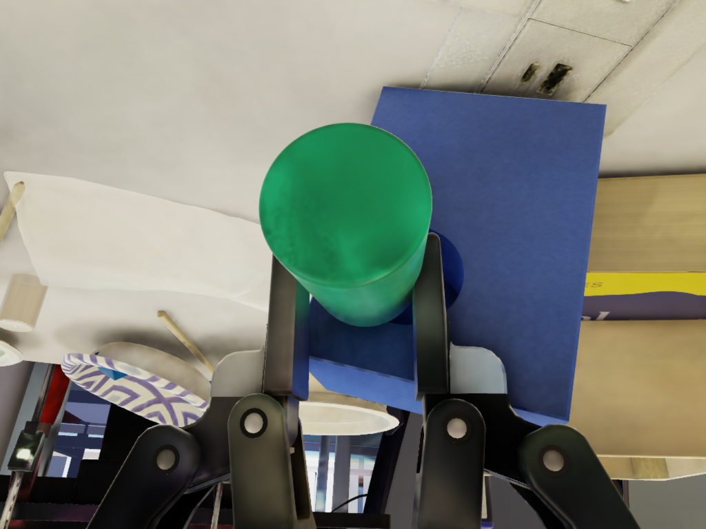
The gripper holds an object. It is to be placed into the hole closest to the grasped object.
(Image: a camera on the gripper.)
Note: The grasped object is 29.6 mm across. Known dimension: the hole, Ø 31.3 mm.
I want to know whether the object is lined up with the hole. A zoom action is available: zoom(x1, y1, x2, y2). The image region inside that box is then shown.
zoom(170, 0, 540, 370)
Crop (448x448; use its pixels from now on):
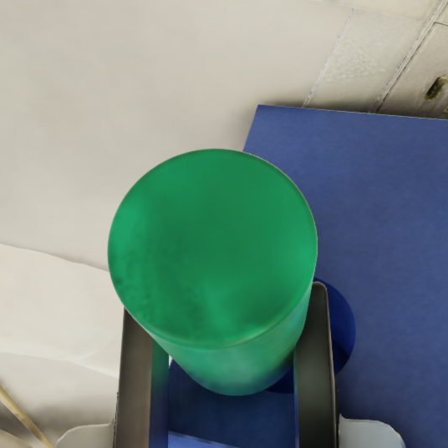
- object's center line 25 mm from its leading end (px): [228, 304]
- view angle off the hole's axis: 26°
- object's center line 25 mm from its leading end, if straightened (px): [216, 277]
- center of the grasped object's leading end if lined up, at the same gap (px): [285, 319]
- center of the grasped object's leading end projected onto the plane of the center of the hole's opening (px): [240, 342]
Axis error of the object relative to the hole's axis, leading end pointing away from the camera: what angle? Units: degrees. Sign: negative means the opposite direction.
14
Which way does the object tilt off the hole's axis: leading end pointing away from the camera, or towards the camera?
away
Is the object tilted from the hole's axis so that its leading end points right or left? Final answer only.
left
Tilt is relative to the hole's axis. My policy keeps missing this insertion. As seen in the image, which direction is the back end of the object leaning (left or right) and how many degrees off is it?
Right, 2 degrees
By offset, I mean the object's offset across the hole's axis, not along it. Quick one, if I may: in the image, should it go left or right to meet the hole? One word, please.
right
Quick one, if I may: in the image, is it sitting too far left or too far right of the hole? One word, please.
left
